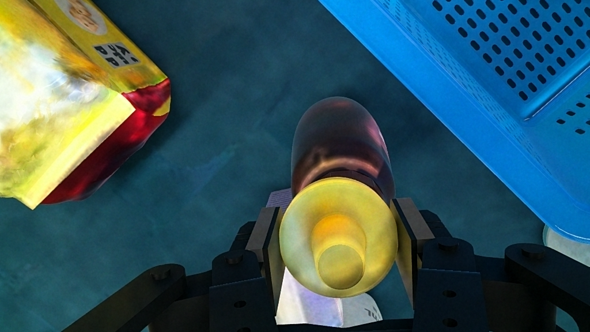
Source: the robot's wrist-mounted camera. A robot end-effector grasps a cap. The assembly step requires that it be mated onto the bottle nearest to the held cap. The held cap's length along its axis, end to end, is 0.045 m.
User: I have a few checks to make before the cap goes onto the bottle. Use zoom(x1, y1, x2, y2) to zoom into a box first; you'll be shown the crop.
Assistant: zoom(220, 82, 470, 332)
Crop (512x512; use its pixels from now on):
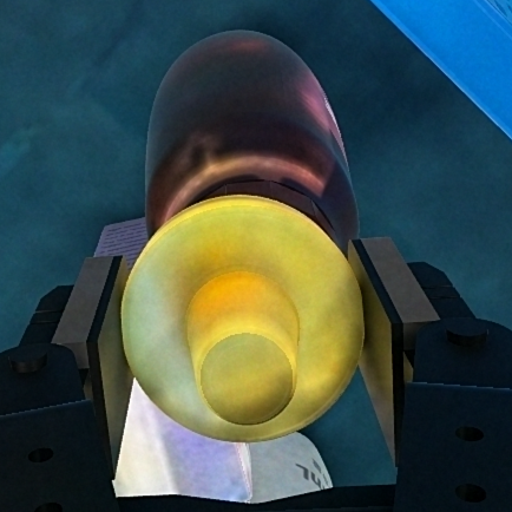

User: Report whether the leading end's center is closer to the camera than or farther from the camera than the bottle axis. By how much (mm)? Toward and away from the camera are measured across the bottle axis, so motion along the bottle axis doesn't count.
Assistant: 1.9 mm closer

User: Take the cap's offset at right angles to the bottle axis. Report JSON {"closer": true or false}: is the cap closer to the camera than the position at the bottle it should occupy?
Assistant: {"closer": true}

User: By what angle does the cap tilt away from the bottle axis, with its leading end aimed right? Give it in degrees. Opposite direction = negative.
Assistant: -1

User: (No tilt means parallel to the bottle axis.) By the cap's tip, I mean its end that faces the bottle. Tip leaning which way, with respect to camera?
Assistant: Away from the camera.

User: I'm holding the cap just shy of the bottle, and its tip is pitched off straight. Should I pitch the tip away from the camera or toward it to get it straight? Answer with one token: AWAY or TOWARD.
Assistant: TOWARD

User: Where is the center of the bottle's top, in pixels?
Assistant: (256, 279)

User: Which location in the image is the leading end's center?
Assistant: (239, 305)

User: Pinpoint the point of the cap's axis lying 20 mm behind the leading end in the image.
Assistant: (242, 332)

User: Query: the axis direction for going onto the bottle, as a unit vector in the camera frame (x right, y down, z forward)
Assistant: [0.07, -0.30, 0.95]

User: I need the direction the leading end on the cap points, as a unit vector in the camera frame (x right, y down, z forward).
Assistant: [0.08, -0.06, 1.00]

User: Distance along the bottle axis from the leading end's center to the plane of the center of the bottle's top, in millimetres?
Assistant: 14.8 mm

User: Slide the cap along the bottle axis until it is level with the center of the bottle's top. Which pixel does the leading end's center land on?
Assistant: (238, 272)
